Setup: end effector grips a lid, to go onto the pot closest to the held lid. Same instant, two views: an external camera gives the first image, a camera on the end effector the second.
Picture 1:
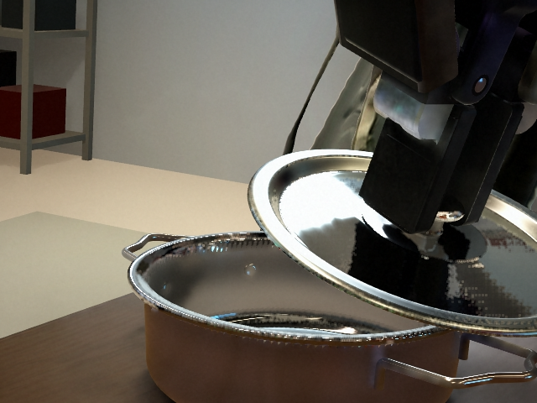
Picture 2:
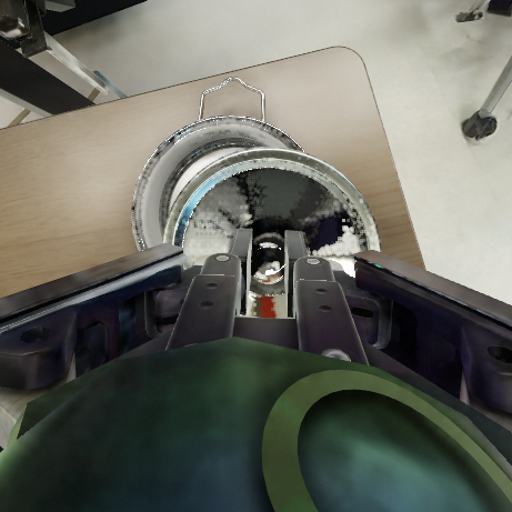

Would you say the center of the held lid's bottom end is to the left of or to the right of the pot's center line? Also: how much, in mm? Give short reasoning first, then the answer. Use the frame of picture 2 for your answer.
Leading end at [269, 254], pot at [226, 209]
Gap along the axis ≈ 12.6 mm
Pushed straight on, it lands at [270, 253]
Its miss has a component of 43.8 px to the right
Scale that way ≈ 2.0 px/mm
Offset = 43.8 / 2.0 = 21.9 mm
So: 21.9 mm right
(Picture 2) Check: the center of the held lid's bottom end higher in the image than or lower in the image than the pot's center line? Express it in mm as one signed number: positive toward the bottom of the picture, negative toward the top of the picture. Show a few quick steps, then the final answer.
Leading end at [269, 254], pot at [226, 209]
Gap along the axis ≈ 12.6 mm
Pushed straight on, it lands at [270, 253]
Its miss has a component of 43.5 px toward the bottom of the picture
Scale that way ≈ 2.04 px/mm
Offset = 43.5 / 2.04 = 21.3 mm
So: 21.3
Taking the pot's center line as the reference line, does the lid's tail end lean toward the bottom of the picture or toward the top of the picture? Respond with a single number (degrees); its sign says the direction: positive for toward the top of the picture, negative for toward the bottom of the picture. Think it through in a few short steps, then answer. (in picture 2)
Leading end at [269, 254]
10 mm back along its center line: [267, 262]
If it were straight, that would be at [268, 255]
The difference has a component of 6.6 px toward the bottom of the picture
At about 2.37 px/mm, that's 6.6 / 2.37 = 2.8 mm
Its tail end leans asin(2.8 / 10) = 16° that way, so its leading end points toward the top of the picture
So: -16
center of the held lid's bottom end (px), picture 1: [419, 239]
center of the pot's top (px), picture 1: [306, 276]
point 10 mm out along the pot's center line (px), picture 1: [309, 241]
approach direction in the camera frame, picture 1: [-0.06, 0.97, 0.22]
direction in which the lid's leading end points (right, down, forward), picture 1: [-0.24, 0.88, 0.42]
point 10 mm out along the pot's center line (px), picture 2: [223, 208]
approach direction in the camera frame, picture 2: [0.08, 0.17, 0.98]
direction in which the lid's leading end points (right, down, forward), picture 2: [0.09, -0.10, 0.99]
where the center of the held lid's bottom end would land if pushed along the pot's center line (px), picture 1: [415, 282]
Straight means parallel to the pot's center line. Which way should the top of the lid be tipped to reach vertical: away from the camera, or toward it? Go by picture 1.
away
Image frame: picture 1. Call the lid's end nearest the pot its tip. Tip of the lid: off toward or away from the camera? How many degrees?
Away, 11°
